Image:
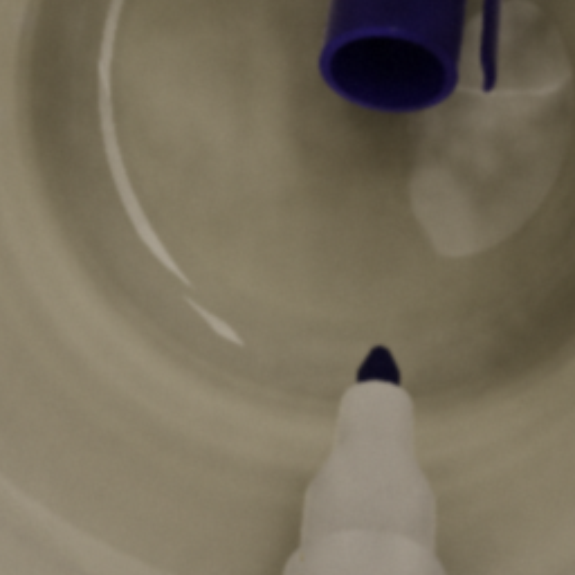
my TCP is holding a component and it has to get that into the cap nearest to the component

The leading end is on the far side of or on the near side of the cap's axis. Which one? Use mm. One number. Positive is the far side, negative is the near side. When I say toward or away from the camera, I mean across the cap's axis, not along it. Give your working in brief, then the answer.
Leading end at [380, 348], cap at [388, 72]
Gap along the axis ≈ 32.9 mm
Pushed straight in, it lands at [414, 92]
Its miss has a component of 16.4 px to the far side
Scale that way ≈ 5.27 px/mm
Offset = 16.4 / 5.27 = 3.1 mm
So: 3.1
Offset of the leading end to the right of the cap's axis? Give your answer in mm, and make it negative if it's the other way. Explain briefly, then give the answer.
Leading end at [380, 348], cap at [388, 72]
Gap along the axis ≈ 32.9 mm
Pushed straight in, it lands at [414, 92]
Its miss has a component of 28.4 px right
Scale that way ≈ 8.87 px/mm
Offset = 28.4 / 8.87 = 3.2 mm
So: 3.2
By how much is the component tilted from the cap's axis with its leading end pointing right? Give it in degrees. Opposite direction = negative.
-3
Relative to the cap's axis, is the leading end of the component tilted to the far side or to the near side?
far side
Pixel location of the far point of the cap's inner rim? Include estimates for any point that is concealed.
[383, 106]
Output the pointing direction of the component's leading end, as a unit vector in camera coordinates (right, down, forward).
[0.02, -0.61, 0.79]
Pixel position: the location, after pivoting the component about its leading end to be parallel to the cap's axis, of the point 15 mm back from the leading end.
[362, 483]
